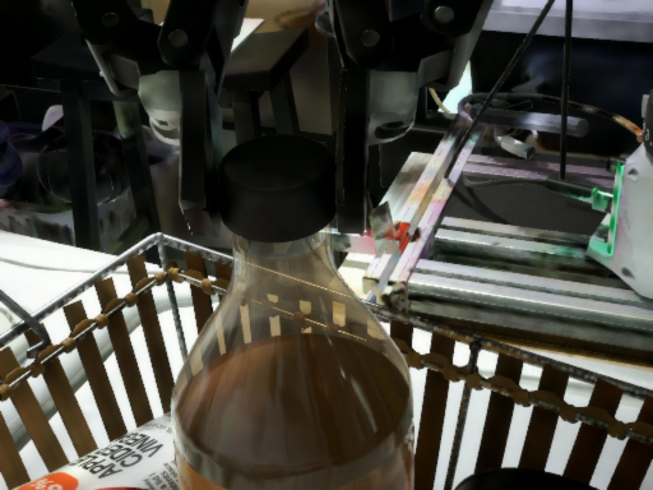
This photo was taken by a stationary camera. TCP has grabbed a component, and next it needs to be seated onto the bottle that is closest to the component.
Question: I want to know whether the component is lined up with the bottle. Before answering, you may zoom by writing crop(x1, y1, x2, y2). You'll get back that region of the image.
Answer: crop(200, 140, 380, 320)
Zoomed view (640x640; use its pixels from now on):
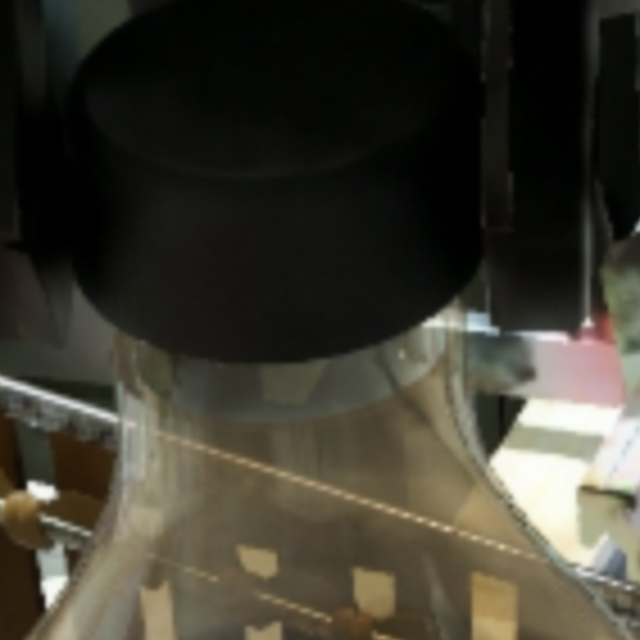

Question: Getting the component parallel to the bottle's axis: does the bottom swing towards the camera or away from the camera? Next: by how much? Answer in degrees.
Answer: 5° towards

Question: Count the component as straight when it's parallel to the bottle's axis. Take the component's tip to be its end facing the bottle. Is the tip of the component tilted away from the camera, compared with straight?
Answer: Yes

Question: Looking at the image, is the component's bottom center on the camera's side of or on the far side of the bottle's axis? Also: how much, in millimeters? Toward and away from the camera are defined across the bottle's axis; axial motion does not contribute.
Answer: 1 mm to the far side

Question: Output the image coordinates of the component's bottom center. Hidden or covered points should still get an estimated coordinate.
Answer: x=280, y=243

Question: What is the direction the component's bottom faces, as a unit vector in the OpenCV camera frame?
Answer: [0.02, 0.80, 0.60]

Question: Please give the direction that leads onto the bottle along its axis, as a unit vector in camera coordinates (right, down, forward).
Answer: [0.05, 0.85, 0.52]

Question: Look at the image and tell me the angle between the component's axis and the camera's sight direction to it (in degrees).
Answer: 56

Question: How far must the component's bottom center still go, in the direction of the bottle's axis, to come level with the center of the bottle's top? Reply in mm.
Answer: 7 mm

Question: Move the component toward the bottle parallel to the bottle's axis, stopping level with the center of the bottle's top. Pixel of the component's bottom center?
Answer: x=288, y=332

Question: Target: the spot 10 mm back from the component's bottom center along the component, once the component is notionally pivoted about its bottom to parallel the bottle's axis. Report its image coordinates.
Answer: x=269, y=118
